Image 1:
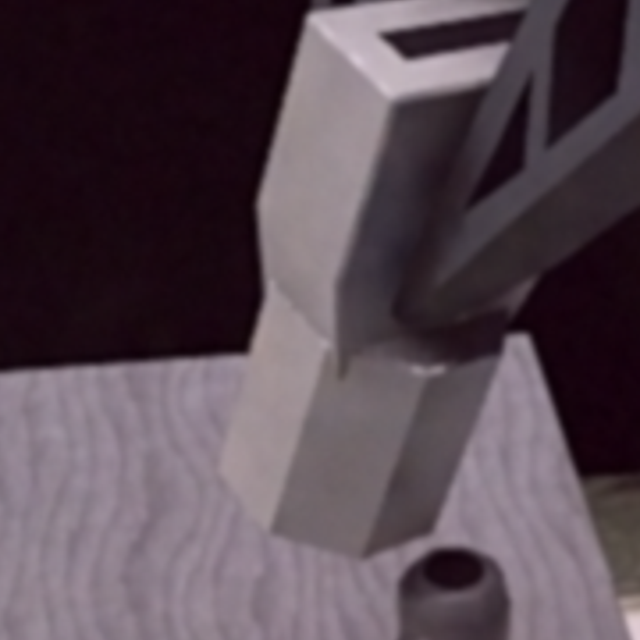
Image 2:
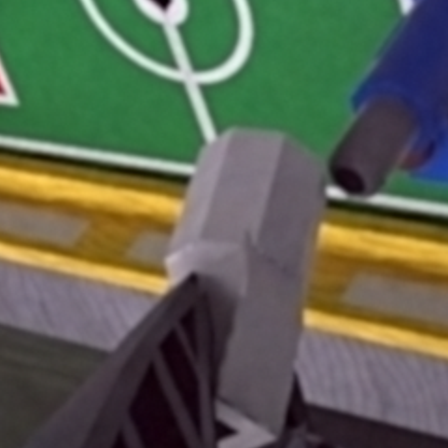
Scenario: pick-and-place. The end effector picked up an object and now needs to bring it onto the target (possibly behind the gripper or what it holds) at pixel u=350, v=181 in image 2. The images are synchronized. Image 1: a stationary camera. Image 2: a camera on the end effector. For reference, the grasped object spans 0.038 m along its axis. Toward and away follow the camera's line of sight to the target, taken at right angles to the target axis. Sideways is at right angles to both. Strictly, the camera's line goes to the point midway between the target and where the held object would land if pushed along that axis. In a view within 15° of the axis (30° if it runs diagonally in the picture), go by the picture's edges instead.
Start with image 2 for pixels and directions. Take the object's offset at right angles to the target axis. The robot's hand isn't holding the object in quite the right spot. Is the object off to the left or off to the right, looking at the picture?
It's off to the left.
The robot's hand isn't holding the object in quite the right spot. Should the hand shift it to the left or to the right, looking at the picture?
It should shift it to the right.
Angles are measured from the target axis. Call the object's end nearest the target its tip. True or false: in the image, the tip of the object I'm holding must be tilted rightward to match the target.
True
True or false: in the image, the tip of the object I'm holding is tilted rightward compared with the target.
False
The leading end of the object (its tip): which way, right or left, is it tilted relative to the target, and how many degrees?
Left, 16.4°
